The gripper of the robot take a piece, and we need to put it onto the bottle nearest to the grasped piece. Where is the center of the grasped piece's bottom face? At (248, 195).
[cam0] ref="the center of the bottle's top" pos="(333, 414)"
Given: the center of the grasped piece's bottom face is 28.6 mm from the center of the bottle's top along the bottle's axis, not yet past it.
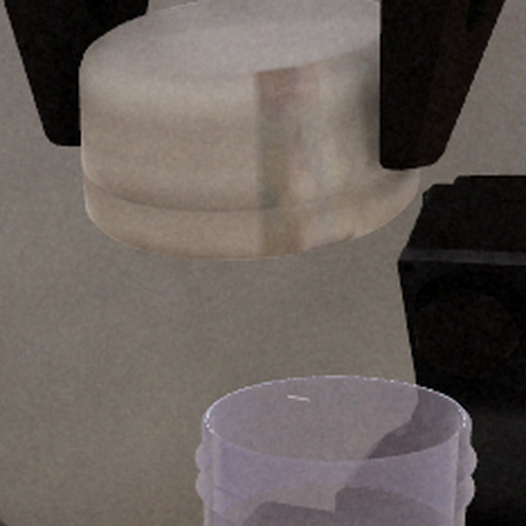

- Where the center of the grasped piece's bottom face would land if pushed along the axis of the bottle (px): (250, 406)
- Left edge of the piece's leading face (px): (87, 205)
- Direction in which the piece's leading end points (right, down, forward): [0.13, 0.82, 0.56]
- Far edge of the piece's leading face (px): (252, 139)
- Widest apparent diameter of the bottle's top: 270 px
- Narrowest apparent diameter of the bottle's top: 88 px
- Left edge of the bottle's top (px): (200, 415)

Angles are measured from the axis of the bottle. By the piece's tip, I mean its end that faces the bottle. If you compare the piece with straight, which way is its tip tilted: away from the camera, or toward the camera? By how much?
Away from the camera, 13 degrees

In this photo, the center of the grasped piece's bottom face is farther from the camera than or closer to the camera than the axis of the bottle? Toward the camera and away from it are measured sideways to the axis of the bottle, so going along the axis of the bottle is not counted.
Farther

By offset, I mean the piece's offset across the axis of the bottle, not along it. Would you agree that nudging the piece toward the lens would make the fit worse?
No
